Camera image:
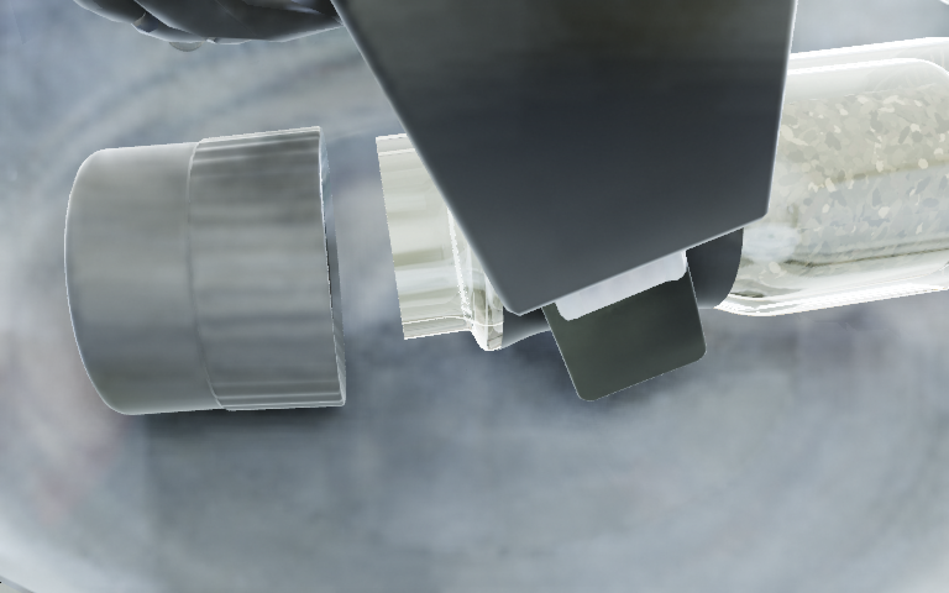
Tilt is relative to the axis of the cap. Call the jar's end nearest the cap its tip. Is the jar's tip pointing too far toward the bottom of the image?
Yes
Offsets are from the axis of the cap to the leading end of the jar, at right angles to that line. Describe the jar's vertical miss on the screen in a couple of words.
Too far up
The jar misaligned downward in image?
No
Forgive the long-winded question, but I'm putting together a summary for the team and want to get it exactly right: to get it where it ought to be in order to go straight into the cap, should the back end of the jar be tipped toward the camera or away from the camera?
Away
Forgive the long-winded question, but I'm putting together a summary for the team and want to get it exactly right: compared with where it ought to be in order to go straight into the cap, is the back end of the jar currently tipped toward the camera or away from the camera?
Toward
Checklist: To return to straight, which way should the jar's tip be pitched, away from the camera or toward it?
The tip should be pitched 2° toward the camera.
